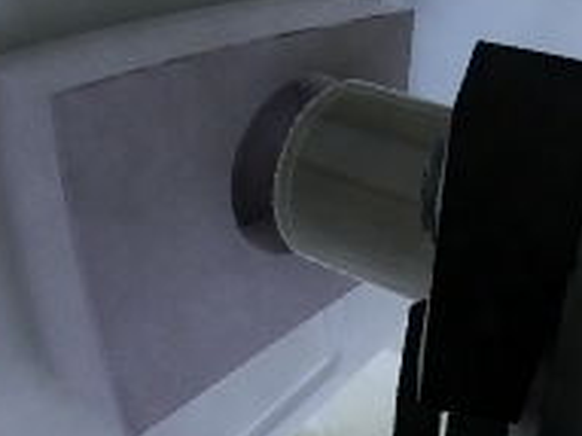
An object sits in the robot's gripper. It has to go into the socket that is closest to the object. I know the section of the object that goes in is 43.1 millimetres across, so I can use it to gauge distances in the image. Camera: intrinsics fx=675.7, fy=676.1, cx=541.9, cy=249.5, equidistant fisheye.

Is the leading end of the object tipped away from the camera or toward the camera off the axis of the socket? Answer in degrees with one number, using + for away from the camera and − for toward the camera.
-9
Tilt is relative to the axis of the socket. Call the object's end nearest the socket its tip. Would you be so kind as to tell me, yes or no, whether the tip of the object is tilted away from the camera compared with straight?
No
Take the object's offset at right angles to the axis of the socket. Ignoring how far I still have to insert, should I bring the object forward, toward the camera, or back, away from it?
I should bring it forward.
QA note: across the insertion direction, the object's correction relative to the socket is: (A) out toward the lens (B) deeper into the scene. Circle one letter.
A
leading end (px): (320, 164)
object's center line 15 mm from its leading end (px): (374, 183)
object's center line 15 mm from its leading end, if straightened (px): (368, 182)
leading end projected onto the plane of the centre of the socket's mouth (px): (309, 160)
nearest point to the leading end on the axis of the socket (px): (312, 170)
